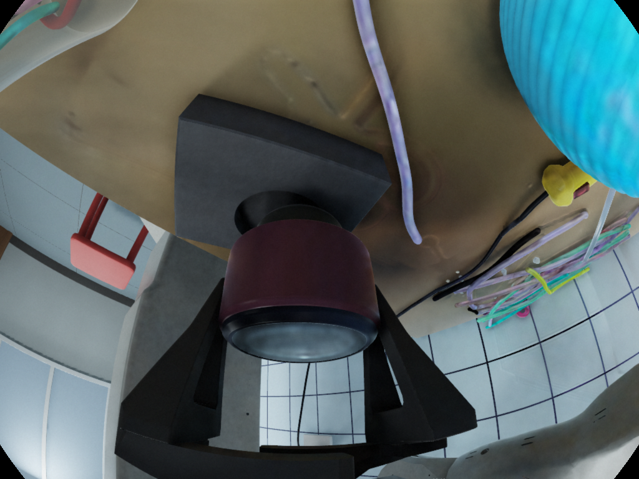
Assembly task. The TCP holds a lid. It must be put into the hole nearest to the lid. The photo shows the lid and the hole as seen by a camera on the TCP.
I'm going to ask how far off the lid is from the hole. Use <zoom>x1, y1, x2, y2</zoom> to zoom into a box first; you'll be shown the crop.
<zoom>200, 190, 450, 440</zoom>
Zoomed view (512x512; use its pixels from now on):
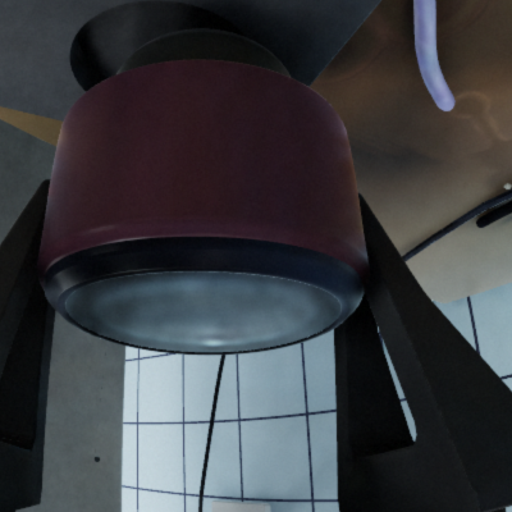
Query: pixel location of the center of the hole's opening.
(163, 69)
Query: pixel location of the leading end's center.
(204, 88)
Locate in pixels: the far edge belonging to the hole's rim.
(163, 123)
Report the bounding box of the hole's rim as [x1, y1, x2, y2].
[69, 0, 258, 123]
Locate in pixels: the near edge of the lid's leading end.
(210, 24)
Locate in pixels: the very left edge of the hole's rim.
(70, 65)
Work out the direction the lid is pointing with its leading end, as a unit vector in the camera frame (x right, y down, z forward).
[-0.04, -0.75, 0.66]
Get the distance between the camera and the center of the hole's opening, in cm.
14.4 cm
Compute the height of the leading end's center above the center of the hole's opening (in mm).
2 mm
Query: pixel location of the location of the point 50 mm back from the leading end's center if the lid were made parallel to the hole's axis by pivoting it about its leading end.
(201, 264)
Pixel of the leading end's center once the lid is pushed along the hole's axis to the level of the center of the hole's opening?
(204, 83)
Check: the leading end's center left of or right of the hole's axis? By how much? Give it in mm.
Right, 11 mm
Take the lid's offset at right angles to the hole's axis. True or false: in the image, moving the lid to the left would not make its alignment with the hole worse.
True
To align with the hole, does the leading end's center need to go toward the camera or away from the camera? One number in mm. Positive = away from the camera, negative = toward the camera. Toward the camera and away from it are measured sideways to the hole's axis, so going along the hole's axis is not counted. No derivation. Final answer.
-5
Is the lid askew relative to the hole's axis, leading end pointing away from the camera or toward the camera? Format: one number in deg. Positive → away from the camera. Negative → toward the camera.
4
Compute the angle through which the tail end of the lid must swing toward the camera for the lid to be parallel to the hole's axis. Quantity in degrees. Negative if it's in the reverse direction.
-4
